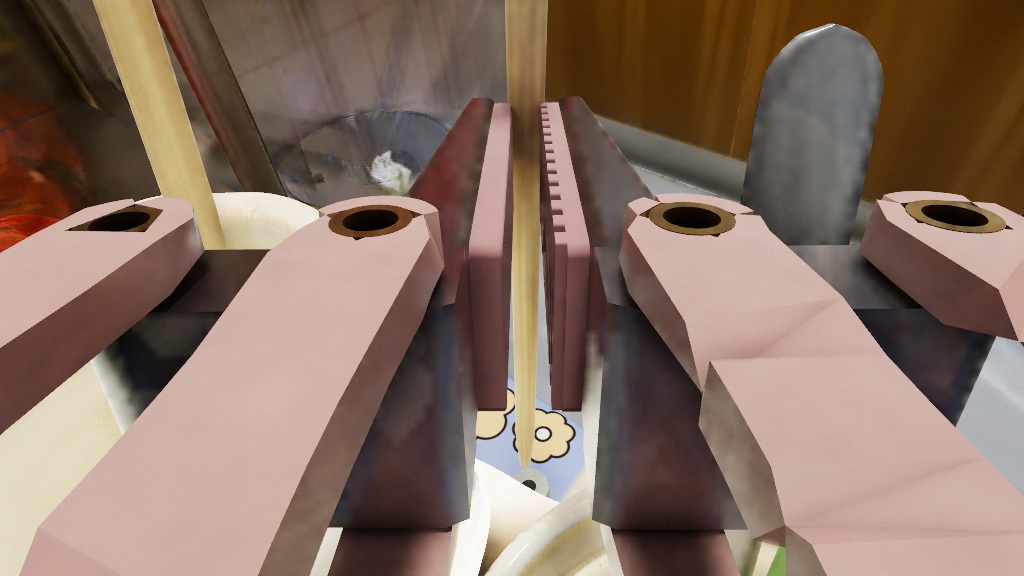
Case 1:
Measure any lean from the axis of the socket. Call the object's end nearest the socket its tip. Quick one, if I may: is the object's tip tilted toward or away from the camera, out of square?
Away
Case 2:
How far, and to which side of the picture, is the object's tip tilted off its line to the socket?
5° to the left
